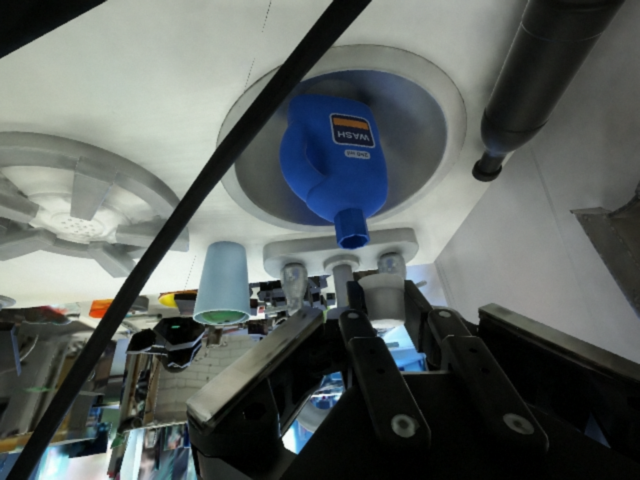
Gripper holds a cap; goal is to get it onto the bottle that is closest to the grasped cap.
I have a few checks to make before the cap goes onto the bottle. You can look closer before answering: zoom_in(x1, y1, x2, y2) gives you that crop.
zoom_in(290, 200, 450, 360)
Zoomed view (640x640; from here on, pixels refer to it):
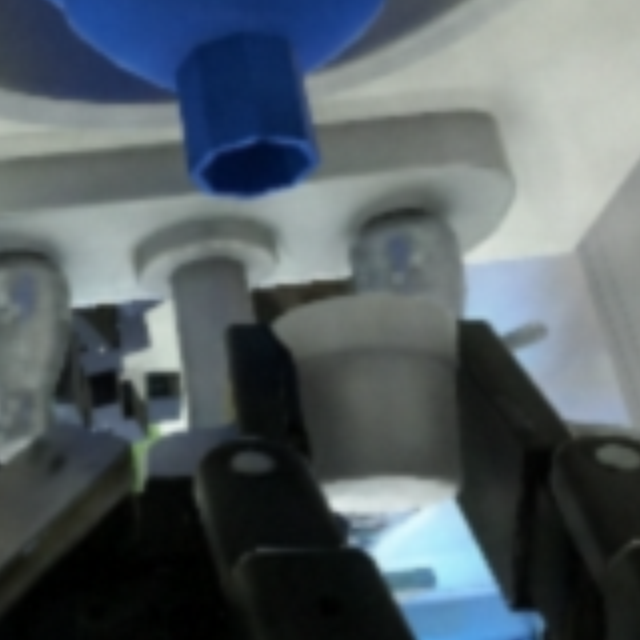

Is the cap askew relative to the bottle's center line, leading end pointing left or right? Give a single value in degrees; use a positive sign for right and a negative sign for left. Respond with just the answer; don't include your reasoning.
6

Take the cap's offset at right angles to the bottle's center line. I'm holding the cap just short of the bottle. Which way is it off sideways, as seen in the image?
Right.

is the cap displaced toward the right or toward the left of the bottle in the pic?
toward the right

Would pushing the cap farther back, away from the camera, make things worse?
No

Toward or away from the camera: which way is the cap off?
Toward the camera

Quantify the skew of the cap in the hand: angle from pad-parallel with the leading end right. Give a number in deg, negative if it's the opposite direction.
1

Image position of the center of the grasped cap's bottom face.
(360,328)

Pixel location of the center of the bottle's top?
(255,169)

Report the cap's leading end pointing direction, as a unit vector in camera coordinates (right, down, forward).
[0.00, -0.87, 0.49]

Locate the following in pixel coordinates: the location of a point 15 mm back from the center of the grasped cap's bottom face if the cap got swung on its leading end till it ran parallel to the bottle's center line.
(383,434)

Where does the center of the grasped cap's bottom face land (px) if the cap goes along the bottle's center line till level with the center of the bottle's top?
(321,146)
